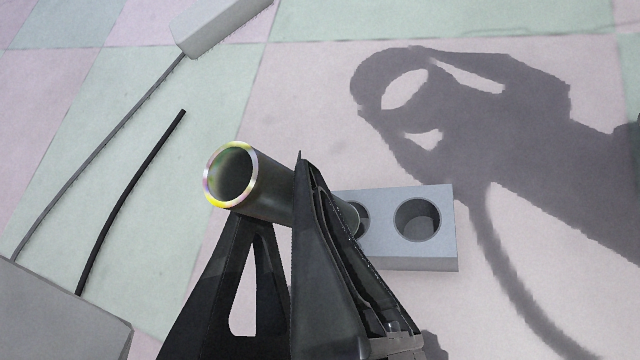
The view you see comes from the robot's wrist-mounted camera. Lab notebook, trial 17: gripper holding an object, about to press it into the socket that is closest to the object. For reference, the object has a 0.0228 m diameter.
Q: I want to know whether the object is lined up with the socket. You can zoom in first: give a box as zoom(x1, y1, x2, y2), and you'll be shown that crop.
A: zoom(230, 140, 400, 310)
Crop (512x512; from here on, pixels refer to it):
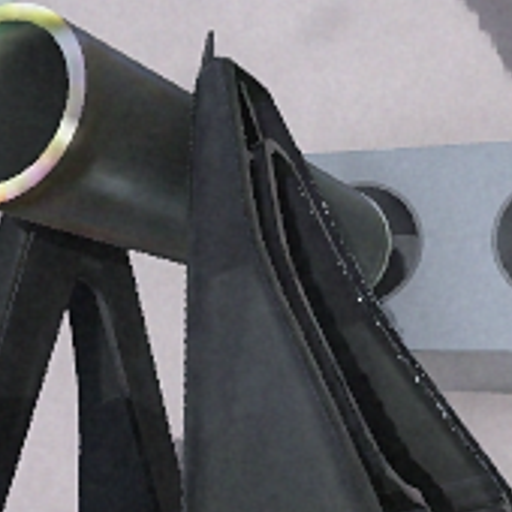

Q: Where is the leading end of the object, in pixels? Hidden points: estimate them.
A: (334, 245)

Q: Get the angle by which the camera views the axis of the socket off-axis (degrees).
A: 24

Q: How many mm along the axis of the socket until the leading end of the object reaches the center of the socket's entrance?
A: 6.5 mm

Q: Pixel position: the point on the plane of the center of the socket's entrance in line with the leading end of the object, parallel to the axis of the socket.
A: (344, 255)

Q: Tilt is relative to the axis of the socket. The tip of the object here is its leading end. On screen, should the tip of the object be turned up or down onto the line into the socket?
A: down

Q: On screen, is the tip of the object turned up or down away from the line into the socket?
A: up

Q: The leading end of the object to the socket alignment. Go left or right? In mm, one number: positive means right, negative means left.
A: 2.9

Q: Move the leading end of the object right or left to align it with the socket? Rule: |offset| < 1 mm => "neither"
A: right

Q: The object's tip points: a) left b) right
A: b

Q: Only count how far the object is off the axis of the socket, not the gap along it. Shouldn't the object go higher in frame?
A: Yes

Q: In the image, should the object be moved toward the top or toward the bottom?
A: Top
